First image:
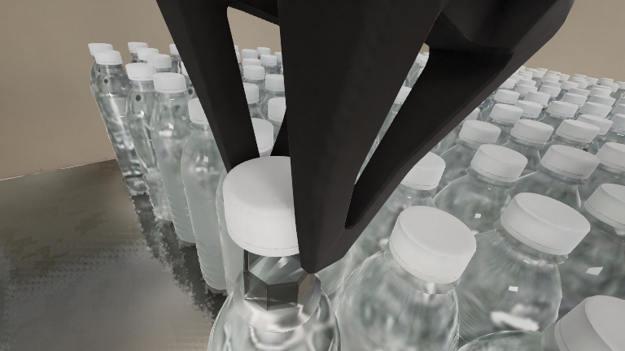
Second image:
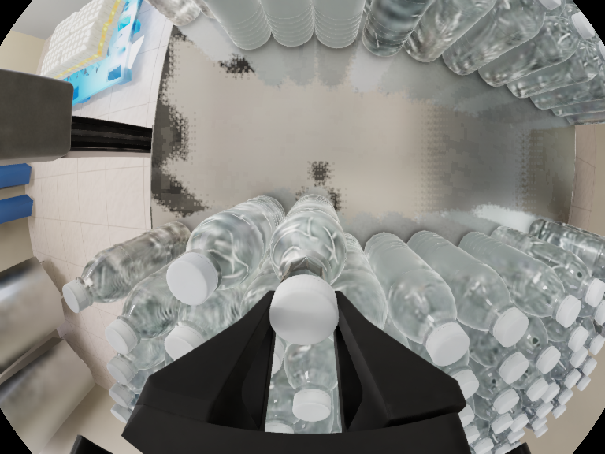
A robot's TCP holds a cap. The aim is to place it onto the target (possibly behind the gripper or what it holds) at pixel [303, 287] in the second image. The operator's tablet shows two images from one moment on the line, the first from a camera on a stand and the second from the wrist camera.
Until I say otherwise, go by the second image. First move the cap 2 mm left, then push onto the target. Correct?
Yes. It's already straight, so go ahead.
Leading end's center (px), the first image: [278, 219]
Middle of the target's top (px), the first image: [279, 256]
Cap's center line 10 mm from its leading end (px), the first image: [278, 191]
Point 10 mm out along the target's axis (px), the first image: [280, 233]
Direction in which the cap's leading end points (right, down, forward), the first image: [-0.09, 0.86, 0.51]
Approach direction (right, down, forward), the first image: [-0.09, 0.85, 0.53]
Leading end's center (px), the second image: [304, 302]
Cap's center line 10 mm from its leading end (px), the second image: [303, 314]
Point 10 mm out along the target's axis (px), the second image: [301, 297]
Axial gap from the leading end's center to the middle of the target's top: 14 mm
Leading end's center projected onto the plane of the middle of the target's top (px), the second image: [306, 288]
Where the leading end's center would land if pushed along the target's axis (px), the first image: [277, 252]
